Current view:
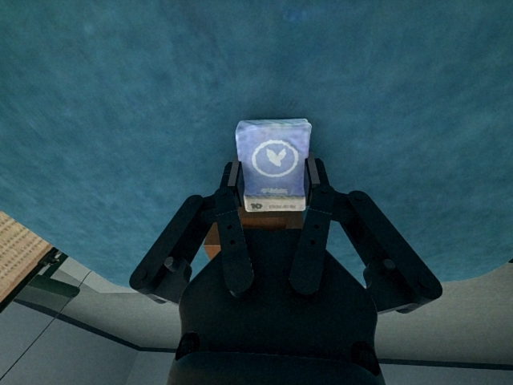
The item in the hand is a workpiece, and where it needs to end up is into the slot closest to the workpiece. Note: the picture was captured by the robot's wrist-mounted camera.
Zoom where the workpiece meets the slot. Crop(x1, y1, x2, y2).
crop(200, 80, 380, 260)
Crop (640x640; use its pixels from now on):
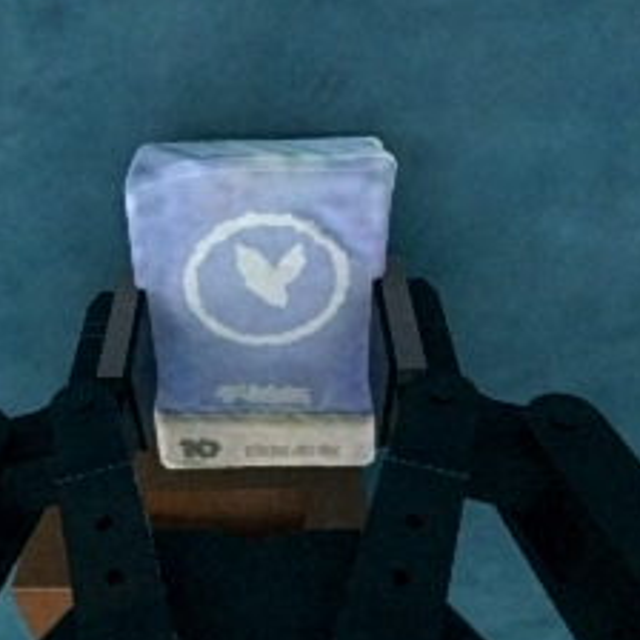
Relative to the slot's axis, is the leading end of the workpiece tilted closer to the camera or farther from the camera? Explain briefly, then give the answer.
Leading end at (263, 445)
50 mm back along its center line: (258, 266)
If it were straight, that would be at (253, 280)
The difference has a component of 15.3 px farther from the camera
At about 2.4 px/mm, that's 15.3 / 2.4 = 6.4 mm
Its rear end leans asin(6.4 / 50) = 7° that way, so its leading end points closer to the camera
So: closer
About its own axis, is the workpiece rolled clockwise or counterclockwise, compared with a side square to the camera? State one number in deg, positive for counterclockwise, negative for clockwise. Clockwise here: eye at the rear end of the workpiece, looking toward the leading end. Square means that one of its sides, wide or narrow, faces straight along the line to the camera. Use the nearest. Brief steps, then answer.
Across its leading end, its midline runs from (162, 446) to (367, 444)
Square to the camera, that would run from (162, 448) to (367, 442)
So it's rolled about 1° clockwise
So: -1
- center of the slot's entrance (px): (203, 525)
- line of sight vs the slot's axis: 39°
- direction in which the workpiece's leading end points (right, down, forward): [0.07, 0.83, 0.55]
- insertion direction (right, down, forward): [0.10, 0.75, 0.65]
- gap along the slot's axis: 29.1 mm
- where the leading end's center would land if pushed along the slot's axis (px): (267, 516)
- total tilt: 8°
